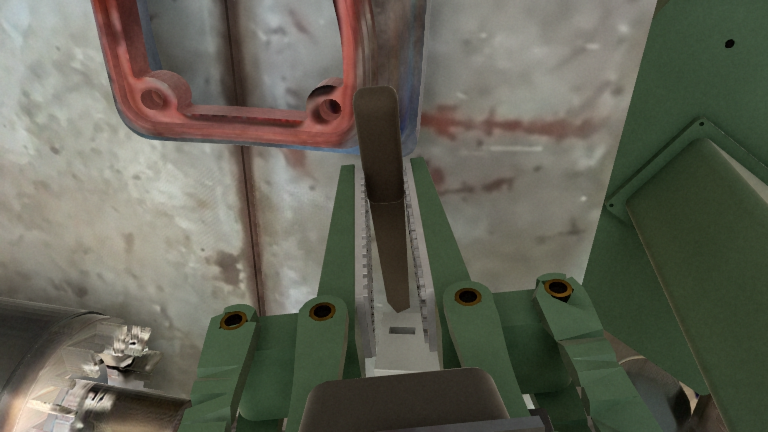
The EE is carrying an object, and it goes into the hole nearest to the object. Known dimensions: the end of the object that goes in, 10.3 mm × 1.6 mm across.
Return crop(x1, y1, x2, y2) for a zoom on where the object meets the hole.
crop(350, 240, 450, 340)
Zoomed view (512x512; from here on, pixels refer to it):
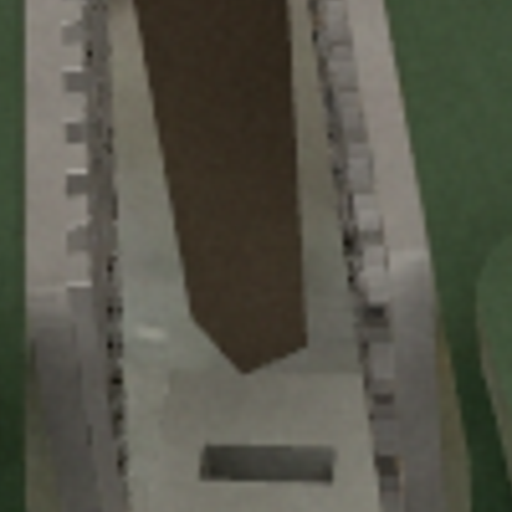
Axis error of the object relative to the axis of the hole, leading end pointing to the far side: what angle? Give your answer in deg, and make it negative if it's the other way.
5
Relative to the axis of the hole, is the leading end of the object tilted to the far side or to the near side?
far side
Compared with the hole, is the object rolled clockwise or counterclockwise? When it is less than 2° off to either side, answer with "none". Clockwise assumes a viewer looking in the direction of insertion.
counterclockwise
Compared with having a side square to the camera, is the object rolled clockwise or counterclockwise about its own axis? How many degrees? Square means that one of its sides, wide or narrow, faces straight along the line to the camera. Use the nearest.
2° clockwise
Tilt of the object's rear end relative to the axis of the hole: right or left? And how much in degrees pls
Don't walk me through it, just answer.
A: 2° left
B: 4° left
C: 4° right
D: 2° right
D
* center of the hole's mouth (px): (267, 463)
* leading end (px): (252, 368)
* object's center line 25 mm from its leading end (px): (233, 205)
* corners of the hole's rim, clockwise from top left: (203, 443), (336, 447), (333, 484), (198, 479)
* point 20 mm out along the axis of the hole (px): (244, 332)
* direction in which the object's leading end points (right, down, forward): [0.08, 0.68, 0.73]
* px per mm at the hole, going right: 10.6
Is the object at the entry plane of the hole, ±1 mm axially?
no
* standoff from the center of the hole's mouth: 14 mm
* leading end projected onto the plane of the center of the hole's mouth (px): (268, 460)
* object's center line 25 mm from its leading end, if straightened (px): (220, 188)
